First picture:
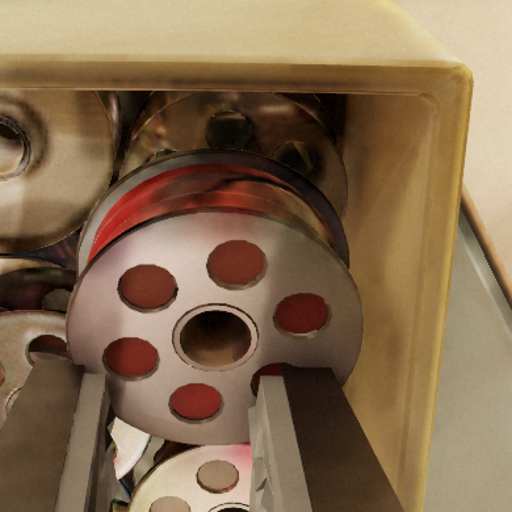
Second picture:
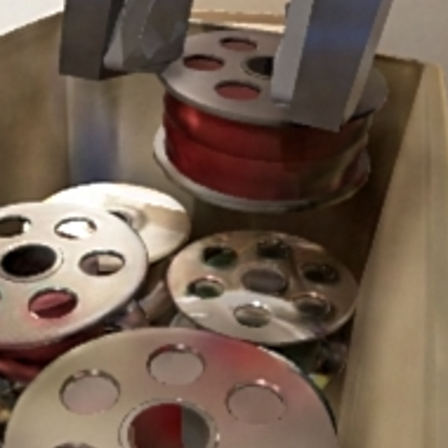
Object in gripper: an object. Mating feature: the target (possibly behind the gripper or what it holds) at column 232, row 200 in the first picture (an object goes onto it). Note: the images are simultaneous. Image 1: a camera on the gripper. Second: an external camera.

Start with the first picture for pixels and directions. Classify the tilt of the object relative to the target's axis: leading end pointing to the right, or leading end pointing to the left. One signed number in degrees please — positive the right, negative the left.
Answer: -2

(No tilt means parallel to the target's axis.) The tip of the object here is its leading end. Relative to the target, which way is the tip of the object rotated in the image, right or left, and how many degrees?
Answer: Left, 2 degrees

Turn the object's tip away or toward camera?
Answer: away

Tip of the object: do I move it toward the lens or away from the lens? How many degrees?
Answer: Away from the lens, 6°

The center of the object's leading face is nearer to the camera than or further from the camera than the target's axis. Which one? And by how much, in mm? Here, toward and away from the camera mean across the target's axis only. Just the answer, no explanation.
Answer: 0.7 mm nearer

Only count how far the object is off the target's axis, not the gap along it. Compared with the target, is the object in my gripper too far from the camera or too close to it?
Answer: It's too close to the camera.

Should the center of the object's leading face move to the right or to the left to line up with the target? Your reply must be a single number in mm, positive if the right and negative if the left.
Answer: +2.0

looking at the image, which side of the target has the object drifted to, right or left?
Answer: left
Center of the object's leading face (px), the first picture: (213, 268)
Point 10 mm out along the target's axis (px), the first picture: (233, 240)
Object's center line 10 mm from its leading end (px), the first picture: (215, 331)
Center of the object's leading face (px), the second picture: (261, 151)
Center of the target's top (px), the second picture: (263, 278)
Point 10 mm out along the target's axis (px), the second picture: (269, 212)
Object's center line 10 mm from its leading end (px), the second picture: (272, 75)
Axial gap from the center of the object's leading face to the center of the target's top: 17.6 mm
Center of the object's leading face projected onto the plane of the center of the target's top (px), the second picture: (250, 272)
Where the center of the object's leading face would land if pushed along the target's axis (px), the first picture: (215, 194)

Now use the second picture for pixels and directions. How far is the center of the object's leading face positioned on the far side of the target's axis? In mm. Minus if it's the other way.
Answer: +1.0

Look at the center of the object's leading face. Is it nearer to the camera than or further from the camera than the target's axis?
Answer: Further

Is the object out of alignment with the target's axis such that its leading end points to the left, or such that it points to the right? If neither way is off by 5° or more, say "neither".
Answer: neither
